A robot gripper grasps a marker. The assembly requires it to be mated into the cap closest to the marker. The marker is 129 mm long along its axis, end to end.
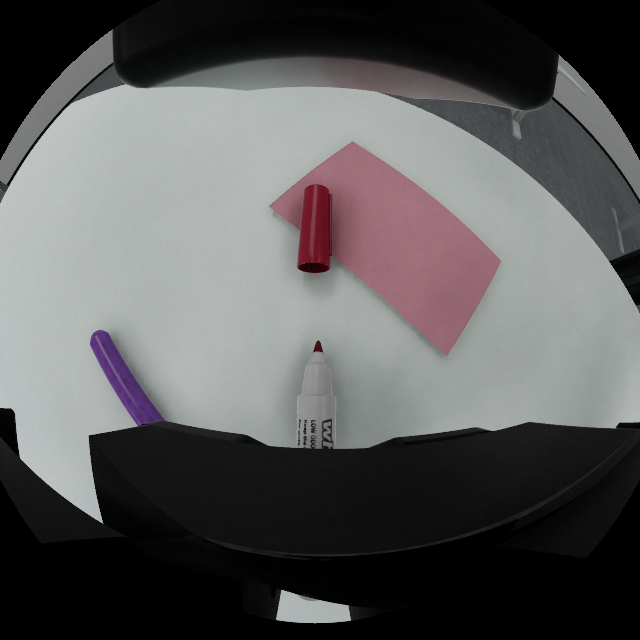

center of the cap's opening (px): (313, 268)
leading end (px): (318, 339)
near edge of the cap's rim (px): (313, 262)
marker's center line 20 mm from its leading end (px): (317, 384)
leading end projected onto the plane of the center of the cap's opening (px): (320, 269)
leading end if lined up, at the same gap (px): (311, 339)
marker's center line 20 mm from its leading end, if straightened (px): (317, 384)
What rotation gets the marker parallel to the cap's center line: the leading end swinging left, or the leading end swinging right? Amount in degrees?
0°
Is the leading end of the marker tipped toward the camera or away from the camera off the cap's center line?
away
